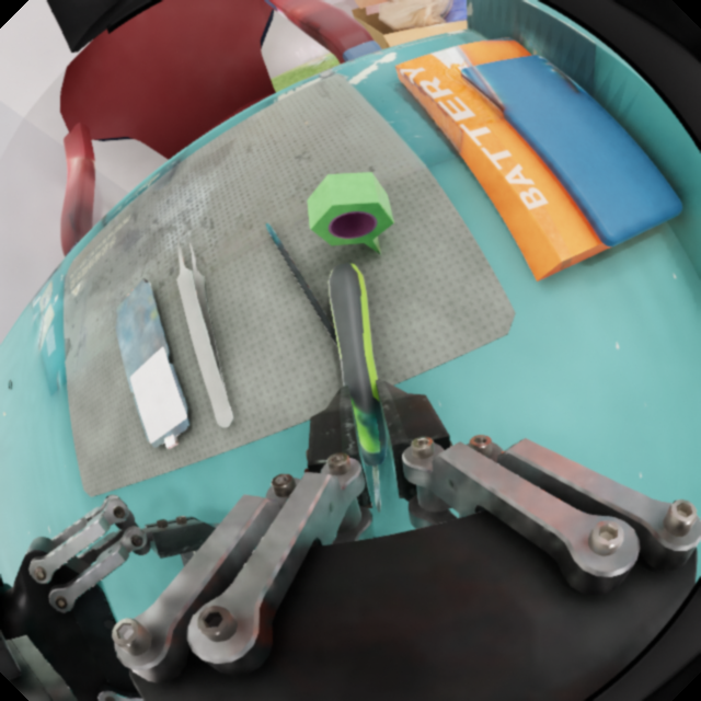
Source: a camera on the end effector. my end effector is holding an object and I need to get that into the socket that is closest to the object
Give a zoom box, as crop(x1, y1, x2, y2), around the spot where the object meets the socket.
crop(200, 200, 430, 430)
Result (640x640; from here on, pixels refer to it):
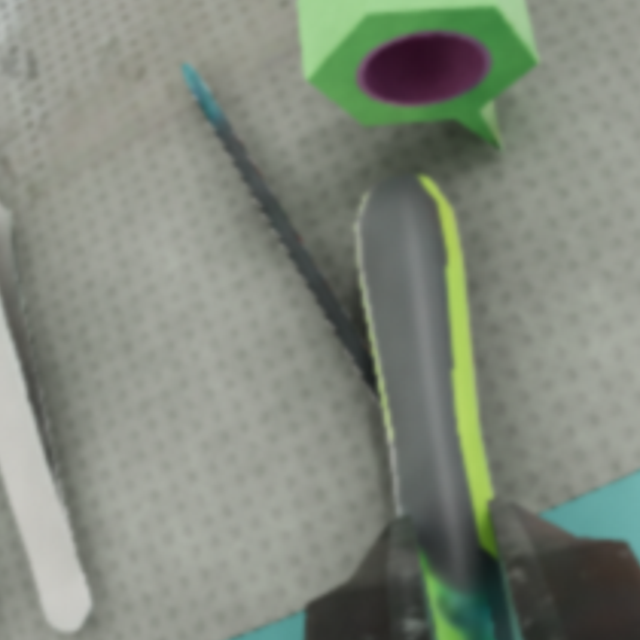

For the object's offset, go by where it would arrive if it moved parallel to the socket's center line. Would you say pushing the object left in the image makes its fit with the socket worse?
Yes

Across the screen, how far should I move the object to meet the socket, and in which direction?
7.0 mm to the right

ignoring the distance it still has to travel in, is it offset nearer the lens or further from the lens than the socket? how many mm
further from the lens, 16.8 mm

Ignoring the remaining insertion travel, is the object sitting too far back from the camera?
Yes.

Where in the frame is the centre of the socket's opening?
[424, 70]

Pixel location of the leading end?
[399, 185]

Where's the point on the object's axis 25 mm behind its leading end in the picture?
[419, 320]

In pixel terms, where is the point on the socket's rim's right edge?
[485, 62]

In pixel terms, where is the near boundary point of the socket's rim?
[420, 35]

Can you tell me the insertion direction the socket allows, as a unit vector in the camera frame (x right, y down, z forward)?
[-0.13, -0.97, 0.21]

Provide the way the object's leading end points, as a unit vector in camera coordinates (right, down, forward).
[-0.14, -0.97, 0.20]

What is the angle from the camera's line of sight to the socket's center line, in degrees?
57

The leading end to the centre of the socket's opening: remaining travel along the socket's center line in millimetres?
12.1 mm

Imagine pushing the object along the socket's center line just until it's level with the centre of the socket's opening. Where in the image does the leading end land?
[391, 126]
